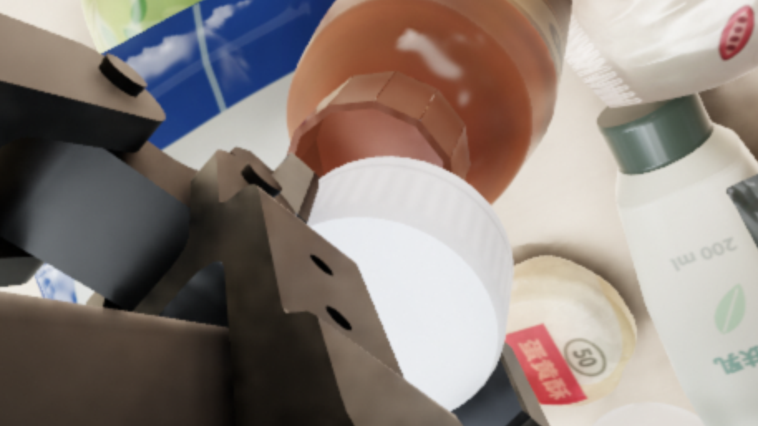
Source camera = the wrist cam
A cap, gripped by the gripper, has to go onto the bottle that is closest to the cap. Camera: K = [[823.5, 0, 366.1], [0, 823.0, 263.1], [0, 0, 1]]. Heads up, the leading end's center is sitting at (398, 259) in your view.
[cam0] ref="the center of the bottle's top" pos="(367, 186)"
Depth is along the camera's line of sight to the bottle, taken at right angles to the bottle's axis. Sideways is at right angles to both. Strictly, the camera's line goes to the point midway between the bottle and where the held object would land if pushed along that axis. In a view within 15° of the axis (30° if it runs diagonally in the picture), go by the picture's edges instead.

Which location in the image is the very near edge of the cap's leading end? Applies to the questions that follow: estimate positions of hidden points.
(449, 167)

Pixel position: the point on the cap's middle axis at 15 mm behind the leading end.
(380, 307)

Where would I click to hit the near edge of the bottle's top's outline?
(404, 111)

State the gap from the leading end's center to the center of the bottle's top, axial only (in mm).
15.5 mm

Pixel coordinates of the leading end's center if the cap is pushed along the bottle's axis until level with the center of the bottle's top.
(416, 218)

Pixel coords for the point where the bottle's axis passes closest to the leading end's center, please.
(344, 225)

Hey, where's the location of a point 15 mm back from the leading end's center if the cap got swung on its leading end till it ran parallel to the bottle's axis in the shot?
(376, 307)

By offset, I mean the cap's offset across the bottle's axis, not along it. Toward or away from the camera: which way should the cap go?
Toward the camera

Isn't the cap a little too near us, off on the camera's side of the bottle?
No

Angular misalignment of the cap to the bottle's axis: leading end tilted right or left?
left

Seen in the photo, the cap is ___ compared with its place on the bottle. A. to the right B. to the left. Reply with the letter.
A

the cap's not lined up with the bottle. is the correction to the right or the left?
to the left

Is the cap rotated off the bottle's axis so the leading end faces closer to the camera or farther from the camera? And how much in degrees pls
farther, 1 degree
